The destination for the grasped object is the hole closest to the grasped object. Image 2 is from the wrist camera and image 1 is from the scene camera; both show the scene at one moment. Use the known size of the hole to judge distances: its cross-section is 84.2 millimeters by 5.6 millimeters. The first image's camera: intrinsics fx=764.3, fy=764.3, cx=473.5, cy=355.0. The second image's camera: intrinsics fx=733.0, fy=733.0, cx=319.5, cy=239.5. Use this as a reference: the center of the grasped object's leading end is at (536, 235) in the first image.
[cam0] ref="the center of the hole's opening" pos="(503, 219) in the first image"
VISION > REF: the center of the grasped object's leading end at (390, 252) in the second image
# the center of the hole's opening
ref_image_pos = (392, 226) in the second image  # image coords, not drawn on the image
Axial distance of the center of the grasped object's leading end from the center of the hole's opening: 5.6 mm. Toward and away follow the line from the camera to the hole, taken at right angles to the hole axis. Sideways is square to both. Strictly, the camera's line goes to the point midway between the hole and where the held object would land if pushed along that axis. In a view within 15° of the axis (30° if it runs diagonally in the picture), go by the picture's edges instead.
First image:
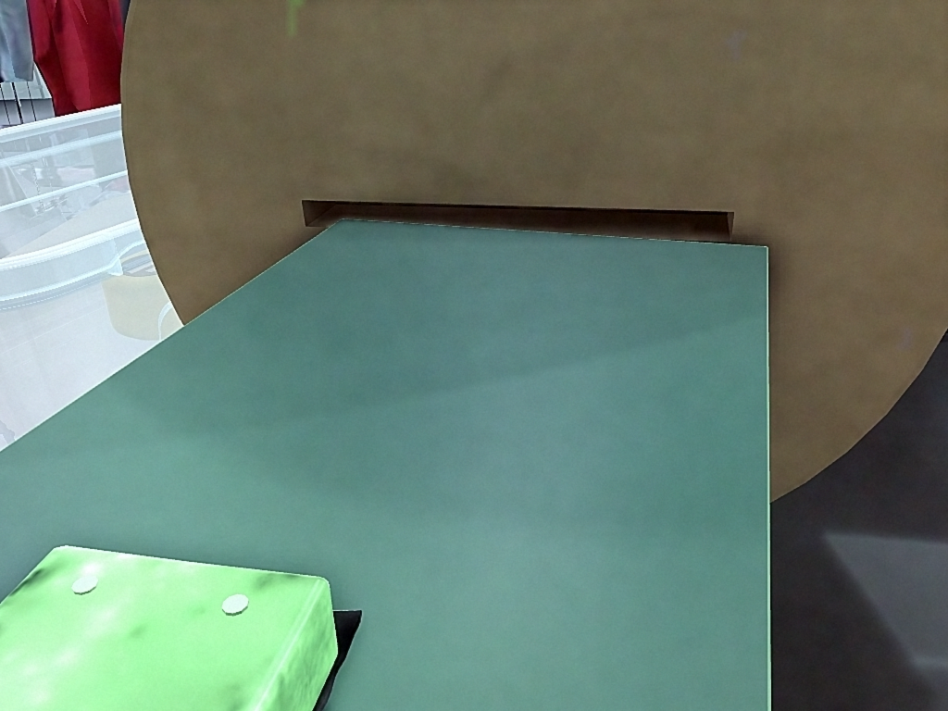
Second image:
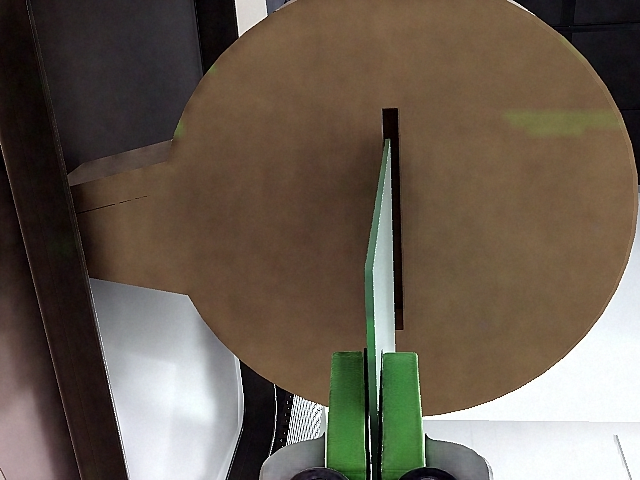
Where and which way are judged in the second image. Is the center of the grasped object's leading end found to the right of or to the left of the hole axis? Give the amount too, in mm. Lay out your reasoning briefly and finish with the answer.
Leading end at (390, 252), hole at (392, 226)
Gap along the axis ≈ 5.6 mm
Pushed straight in, it lands at (390, 245)
Its miss has a component of 1.6 px to the left
Scale that way ≈ 2.83 px/mm
Offset = 1.6 / 2.83 = 0.6 mm
So: 0.6 mm left

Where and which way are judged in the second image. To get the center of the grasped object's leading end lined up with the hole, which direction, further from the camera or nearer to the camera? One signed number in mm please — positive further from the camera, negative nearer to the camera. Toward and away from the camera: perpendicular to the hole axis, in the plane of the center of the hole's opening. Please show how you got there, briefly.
The second image: leading end at (390, 252), hole at (392, 226)
The first image: leading end at (536, 235), hole at (503, 219)
Let g be the gap along the axis, d the offset away from the second image's camera, and s the offset to the right in the second image
s ≈ -0.5 mm
In the second image it looks 9.1 mm out along the axis: 0.38 g + 0.92 d = 9.1
In the first image it looks -1.1 mm out along the axis: 0.37 g - 0.49 d - 0.79 s = -1.1
Solving: g = 5.9 mm, d = 7.5 mm
So: -7.5

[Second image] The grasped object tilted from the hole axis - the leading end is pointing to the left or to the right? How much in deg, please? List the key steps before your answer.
Leading end at (390, 252)
50 mm back along its center line: (386, 311)
If it were straight, that would be at (388, 324)
The difference has a component of 2.5 px to the left
At about 3.51 px/mm, that's 2.5 / 3.51 = 0.7 mm
Its back end leans asin(0.7 / 50) = 1° that way, so its leading end points to the right
So: 1° right

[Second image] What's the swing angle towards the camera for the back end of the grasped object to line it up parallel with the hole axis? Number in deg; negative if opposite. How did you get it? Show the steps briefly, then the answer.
Leading end at (390, 252)
50 mm back along its center line: (386, 311)
If it were straight, that would be at (388, 324)
The difference has a component of 11.7 px nearer to the camera
At about 3.05 px/mm, that's 11.7 / 3.05 = 3.8 mm
Its back end leans asin(3.8 / 50) = 4° that way, so its leading end points further from the camera
So: -4
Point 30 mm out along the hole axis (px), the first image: (464, 277)
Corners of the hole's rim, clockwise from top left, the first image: (301, 200), (734, 211), (731, 241), (305, 226)
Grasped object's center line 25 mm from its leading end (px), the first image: (497, 287)
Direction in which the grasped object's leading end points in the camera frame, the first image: [0.32, -0.46, 0.83]
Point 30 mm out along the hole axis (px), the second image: (392, 262)
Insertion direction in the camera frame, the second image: [0.10, -0.40, 0.91]
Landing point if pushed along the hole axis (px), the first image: (541, 225)

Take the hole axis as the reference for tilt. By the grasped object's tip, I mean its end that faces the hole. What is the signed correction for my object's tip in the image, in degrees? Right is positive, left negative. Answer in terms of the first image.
-4°

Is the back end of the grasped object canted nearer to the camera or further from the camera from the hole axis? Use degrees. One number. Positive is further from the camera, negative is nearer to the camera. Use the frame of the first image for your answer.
3
